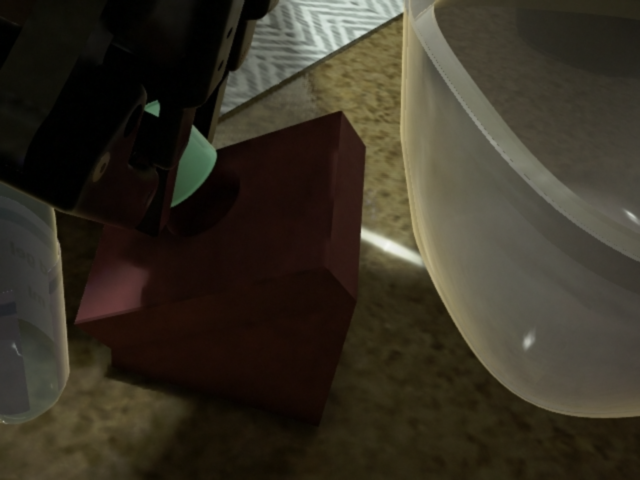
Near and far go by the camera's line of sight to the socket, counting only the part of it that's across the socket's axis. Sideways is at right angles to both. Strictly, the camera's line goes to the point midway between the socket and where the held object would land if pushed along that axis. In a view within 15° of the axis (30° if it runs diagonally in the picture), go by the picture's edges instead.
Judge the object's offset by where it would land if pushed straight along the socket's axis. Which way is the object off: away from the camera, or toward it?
away

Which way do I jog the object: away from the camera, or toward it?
toward

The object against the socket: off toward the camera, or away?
away

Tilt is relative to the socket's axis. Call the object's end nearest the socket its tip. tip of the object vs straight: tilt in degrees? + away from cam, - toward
-13°

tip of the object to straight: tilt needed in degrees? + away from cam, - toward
+13°
